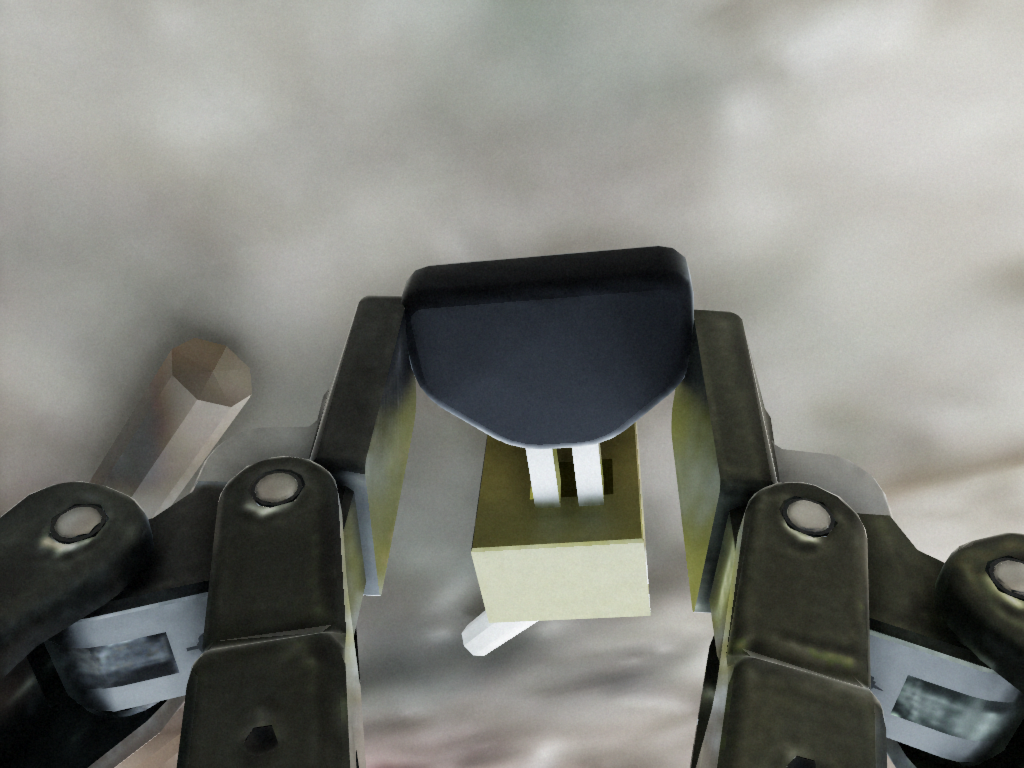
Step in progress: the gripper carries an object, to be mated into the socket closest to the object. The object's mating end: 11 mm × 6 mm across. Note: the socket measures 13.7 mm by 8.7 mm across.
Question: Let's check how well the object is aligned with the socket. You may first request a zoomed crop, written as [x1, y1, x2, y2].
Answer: [400, 330, 770, 700]
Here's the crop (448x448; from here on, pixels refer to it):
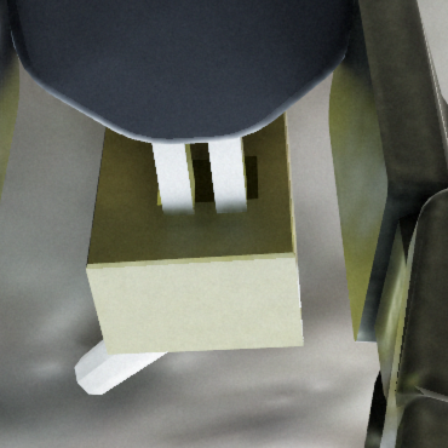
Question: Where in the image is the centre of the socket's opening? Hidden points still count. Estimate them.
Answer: [207, 180]
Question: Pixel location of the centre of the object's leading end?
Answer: [205, 198]
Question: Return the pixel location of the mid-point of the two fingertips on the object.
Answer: [175, 26]
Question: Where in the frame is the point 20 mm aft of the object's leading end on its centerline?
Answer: [190, 80]
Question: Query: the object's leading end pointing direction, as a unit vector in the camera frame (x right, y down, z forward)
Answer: [0.13, 0.80, 0.59]
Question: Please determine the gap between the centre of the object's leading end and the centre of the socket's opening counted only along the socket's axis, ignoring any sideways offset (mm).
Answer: 1.1 mm
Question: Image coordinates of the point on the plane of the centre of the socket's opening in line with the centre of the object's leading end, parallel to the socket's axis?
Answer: [206, 204]
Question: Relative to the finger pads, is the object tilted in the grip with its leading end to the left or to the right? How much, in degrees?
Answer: right, 9 degrees
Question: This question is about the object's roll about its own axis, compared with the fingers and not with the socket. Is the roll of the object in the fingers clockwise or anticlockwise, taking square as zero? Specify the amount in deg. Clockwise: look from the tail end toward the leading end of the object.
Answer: clockwise, 1 degree
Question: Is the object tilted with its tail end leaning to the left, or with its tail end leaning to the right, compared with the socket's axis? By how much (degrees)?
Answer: right, 1 degree
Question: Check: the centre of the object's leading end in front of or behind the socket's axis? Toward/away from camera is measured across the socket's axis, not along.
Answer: in front
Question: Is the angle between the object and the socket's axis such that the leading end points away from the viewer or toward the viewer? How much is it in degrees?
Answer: 0 degrees
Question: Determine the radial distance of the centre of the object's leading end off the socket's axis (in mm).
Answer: 4.8 mm
